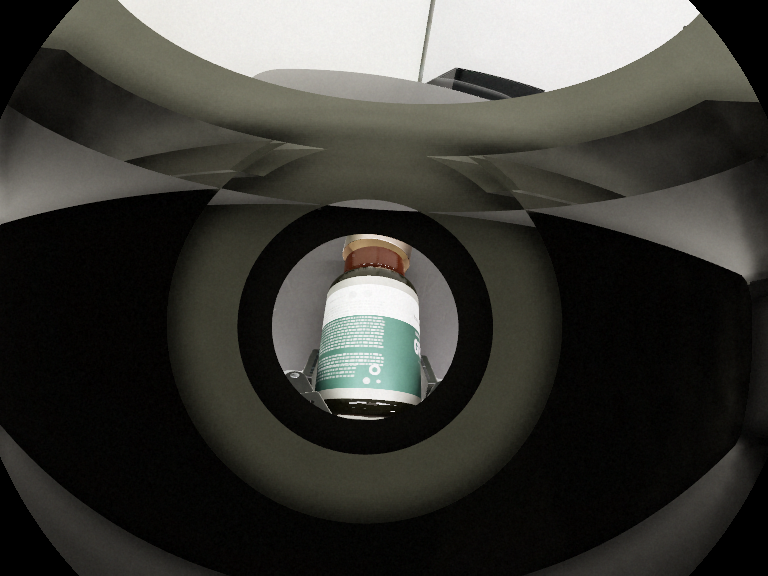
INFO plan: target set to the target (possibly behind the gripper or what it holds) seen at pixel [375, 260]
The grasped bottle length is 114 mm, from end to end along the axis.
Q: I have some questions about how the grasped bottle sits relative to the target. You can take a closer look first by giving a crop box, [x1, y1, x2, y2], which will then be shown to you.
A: [220, 110, 530, 420]
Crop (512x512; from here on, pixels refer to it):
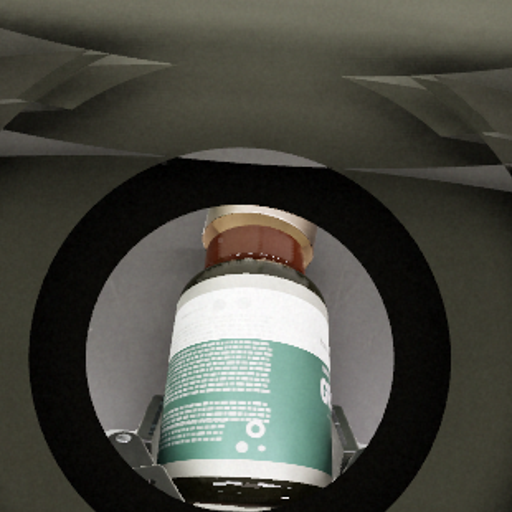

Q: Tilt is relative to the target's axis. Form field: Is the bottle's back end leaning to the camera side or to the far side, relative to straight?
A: The back end leans 4.6° to the camera side.

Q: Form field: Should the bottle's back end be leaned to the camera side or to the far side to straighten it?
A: The back end should be leaned 4.6° to the far side.

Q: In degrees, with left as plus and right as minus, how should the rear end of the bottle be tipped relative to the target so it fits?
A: +6.5°

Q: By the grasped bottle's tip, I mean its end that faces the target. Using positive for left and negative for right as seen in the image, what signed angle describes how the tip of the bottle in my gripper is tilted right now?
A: 6.5°
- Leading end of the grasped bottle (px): (255, 258)
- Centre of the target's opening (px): (257, 248)
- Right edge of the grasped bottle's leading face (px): (303, 263)
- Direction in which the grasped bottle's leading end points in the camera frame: [0.03, -0.83, 0.56]
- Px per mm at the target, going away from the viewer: 1.2
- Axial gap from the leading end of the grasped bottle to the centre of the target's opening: 5.8 mm
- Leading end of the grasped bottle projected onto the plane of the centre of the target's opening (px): (257, 248)
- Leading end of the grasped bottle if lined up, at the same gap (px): (255, 258)
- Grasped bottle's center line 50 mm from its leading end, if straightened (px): (235, 358)
